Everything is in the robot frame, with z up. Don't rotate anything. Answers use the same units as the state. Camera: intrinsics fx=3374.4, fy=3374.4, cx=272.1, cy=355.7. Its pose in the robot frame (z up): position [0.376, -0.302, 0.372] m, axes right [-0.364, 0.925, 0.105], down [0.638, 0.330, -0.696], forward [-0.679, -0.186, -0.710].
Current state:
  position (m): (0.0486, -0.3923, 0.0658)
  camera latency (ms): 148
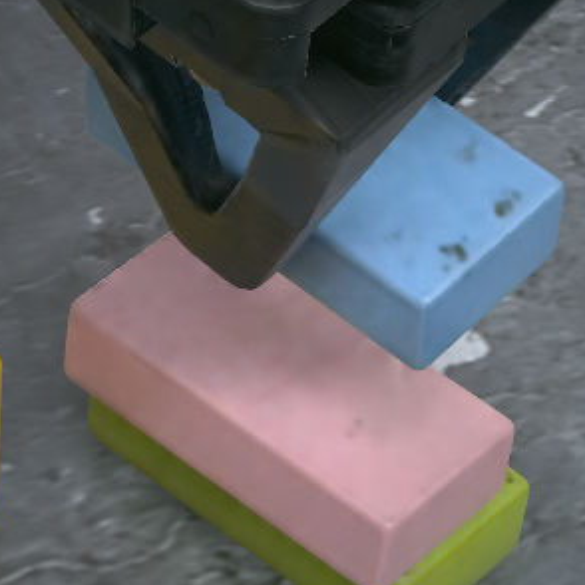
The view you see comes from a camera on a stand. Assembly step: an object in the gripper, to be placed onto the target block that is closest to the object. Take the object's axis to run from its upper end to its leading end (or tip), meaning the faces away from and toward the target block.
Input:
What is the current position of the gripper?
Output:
(0.0486, -0.3923, 0.0658)
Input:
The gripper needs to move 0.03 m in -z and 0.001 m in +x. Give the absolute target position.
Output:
(0.0496, -0.3923, 0.0358)
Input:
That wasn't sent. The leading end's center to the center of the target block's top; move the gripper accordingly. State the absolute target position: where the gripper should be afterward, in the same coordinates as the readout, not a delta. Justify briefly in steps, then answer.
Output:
Now at (0.0486, -0.3923, 0.0658)
Move by (0.0001, 0.0001, -0.0326)
x: 0.0486 + 0.0001 = 0.0487
y: -0.3923 + 0.0001 = -0.3922
z: 0.0658 - 0.0326 = 0.0332
So: (0.0487, -0.3922, 0.0332)
